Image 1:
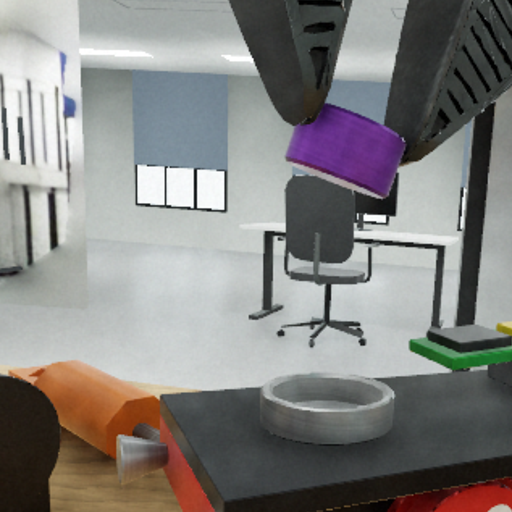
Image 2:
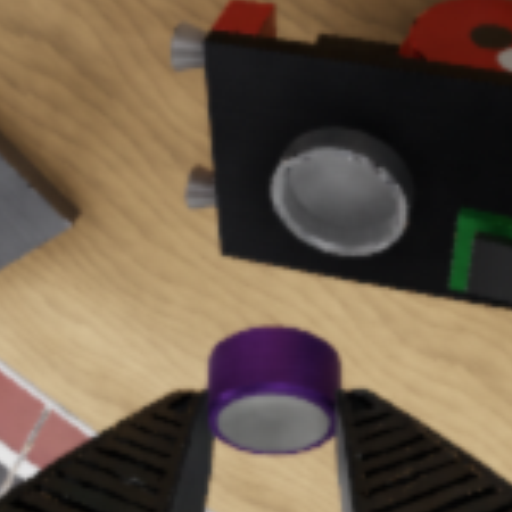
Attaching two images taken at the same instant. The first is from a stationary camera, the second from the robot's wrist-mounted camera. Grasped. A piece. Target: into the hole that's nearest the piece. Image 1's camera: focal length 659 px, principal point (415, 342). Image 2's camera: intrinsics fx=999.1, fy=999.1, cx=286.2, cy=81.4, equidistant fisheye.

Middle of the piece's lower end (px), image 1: (335, 180)
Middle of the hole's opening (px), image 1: (328, 389)
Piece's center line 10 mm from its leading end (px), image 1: (355, 122)
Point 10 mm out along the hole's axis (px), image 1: (331, 333)
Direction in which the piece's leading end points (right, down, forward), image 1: [-0.34, 0.93, 0.13]
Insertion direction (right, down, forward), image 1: [-0.07, 0.97, 0.21]
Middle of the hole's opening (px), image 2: (338, 204)
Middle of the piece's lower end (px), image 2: (274, 362)
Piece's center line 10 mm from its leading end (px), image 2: (273, 424)
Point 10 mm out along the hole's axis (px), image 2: (321, 246)
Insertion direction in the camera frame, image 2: [0.29, -0.55, 0.78]
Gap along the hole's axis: 35 mm
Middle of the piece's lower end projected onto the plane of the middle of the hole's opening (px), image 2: (340, 196)
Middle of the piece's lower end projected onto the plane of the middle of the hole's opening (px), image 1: (326, 386)
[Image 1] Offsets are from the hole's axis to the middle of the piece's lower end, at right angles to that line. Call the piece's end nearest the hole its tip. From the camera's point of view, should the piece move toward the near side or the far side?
Toward the near side.
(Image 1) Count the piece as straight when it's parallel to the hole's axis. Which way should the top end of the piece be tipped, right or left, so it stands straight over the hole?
It should be tipped left.
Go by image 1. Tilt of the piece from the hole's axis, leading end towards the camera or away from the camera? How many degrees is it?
Towards, 3°
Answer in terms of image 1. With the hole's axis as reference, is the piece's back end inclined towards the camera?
No
